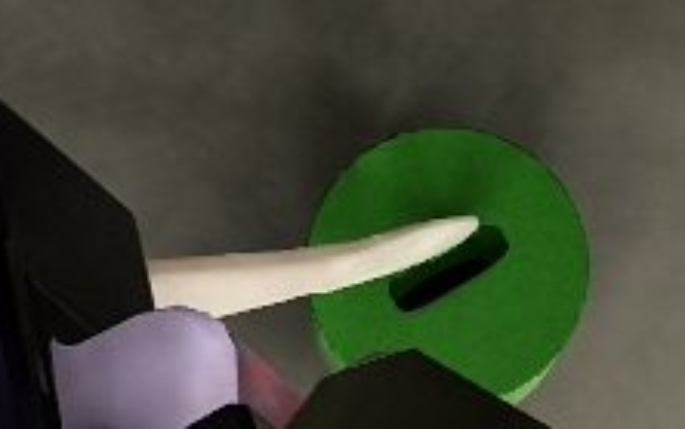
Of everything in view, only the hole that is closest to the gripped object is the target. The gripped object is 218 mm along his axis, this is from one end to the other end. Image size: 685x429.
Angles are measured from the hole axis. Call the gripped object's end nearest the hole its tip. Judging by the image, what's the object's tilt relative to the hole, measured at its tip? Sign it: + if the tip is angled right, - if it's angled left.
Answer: 13°
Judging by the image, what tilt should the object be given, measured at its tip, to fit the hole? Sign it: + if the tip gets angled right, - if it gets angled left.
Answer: -13°
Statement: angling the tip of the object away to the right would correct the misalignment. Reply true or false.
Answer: false
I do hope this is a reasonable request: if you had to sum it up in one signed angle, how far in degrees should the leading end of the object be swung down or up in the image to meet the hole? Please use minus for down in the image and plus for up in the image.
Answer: -11°
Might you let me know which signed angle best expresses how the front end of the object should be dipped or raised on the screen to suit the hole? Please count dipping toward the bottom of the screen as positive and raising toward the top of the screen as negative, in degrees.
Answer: +11°
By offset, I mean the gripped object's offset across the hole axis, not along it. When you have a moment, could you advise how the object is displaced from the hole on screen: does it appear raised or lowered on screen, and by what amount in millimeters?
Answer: Raised, 4.2 mm
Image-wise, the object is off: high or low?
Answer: High
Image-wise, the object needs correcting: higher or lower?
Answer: Lower
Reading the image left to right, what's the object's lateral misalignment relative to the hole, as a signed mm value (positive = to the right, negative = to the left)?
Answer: +1.8 mm
